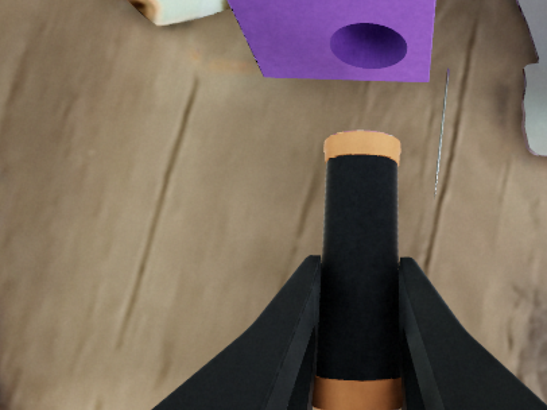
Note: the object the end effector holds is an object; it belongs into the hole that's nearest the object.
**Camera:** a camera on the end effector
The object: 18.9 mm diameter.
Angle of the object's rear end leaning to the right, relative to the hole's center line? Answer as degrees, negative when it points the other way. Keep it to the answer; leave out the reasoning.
+4

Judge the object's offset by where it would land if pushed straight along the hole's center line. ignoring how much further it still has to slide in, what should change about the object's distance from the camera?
make it closer

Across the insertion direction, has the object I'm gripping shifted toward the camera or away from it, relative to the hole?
It has shifted away from the camera.

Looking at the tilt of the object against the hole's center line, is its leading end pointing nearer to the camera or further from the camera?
Nearer

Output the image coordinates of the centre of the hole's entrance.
[368, 47]

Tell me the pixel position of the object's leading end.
[362, 142]

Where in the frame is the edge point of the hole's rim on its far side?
[366, 68]

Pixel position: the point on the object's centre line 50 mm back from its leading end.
[358, 368]

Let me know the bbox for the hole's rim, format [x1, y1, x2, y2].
[329, 23, 407, 68]

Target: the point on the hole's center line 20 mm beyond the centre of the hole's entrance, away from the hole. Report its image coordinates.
[362, 117]

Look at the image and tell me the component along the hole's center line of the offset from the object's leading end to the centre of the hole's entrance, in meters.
0.0218 m

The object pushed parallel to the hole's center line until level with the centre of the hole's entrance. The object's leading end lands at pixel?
[369, 68]

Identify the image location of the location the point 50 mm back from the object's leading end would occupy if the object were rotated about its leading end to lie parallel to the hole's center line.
[342, 368]

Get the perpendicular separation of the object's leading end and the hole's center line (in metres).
0.0098 m
